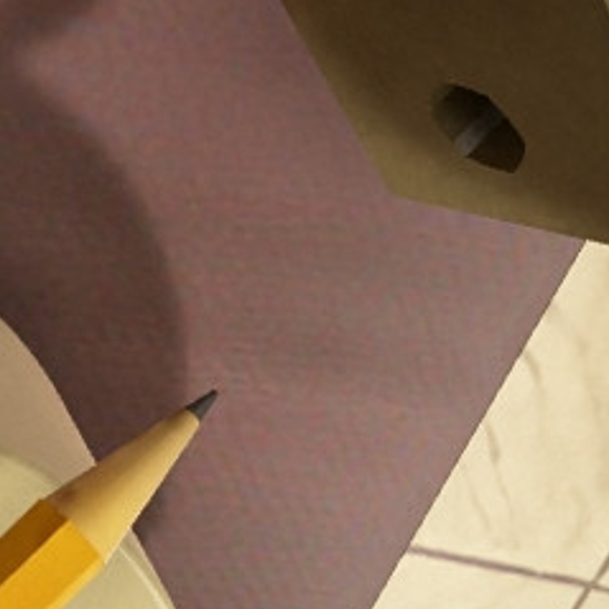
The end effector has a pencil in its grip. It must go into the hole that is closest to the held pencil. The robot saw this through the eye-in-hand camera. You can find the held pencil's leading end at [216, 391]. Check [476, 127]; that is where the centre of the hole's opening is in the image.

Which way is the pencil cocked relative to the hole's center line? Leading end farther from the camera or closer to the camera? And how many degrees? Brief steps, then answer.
If it were straight, the pencil would be seen about 75° from end-on
It's seen about 75° from end-on
Its back end leans 75 - 75 = 0°
So: 0°

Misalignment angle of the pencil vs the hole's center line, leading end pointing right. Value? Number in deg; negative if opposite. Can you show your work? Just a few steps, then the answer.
Leading end at [216, 391]
20 mm back along its center line: [46, 557]
If it were straight, that would be at [50, 561]
The difference has a component of 5.3 px left
At about 12.22 px/mm, that's 5.3 / 12.22 = 0.4 mm
Its back end leans asin(0.4 / 20) = 1° that way, so its leading end points right
So: 1

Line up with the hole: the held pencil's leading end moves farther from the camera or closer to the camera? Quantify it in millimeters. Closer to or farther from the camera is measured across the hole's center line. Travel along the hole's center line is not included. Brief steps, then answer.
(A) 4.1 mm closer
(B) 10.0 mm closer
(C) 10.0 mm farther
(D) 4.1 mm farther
Leading end at [216, 391], hole at [476, 127]
Gap along the axis ≈ 34.8 mm
Pushed straight in, it lands at [492, 110]
Its miss has a component of 23.7 px closer to the camera
Scale that way ≈ 5.84 px/mm
Offset = 23.7 / 5.84 = 4.1 mm
So: D
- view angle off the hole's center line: 62°
